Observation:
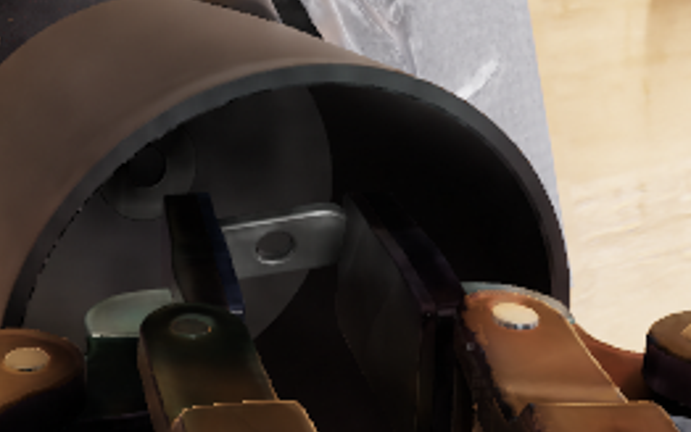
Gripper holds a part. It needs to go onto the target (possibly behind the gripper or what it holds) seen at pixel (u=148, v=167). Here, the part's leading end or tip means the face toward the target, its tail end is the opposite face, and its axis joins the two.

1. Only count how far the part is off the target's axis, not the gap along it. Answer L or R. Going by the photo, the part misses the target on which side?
R

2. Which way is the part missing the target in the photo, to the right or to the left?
It's missing it to the right.

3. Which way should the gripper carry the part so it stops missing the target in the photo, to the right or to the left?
It should carry it to the left.

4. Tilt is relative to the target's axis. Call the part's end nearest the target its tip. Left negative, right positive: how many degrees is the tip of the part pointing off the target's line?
12°

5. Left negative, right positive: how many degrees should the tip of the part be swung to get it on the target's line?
-12°

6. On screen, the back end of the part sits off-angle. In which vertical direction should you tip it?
Up

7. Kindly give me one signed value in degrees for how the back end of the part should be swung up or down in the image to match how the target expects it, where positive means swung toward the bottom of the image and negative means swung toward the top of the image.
-14°

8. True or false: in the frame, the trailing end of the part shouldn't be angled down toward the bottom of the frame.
True

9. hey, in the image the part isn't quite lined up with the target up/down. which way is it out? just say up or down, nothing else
down

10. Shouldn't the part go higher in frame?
Yes
